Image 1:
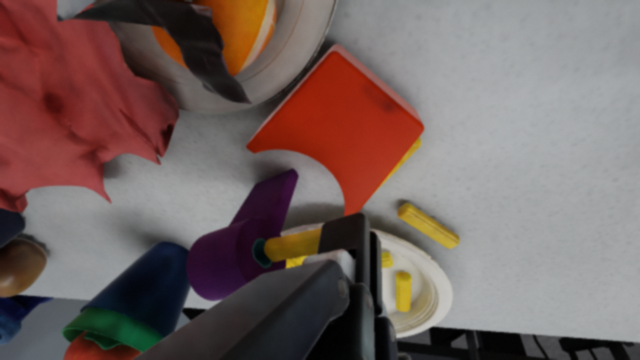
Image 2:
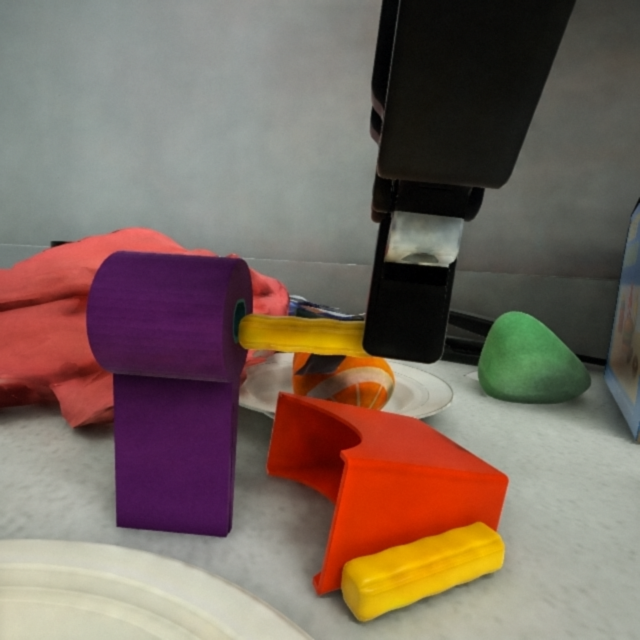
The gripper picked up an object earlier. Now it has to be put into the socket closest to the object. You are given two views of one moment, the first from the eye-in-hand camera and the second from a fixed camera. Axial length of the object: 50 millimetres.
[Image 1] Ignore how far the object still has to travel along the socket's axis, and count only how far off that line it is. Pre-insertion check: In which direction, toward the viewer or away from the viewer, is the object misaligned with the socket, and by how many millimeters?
Away from the viewer, 3.5 mm
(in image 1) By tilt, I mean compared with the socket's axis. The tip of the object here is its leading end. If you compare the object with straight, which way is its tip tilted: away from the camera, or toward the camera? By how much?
Toward the camera, 2 degrees
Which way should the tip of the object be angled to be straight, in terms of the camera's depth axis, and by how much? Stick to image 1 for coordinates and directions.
Away from the camera, 2°
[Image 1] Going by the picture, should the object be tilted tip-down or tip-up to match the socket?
tip-down
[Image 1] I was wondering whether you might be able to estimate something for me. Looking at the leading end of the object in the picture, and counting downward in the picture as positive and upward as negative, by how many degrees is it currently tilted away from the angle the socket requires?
-3°
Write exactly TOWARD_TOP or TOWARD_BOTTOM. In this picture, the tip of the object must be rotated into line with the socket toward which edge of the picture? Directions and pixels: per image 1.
TOWARD_BOTTOM
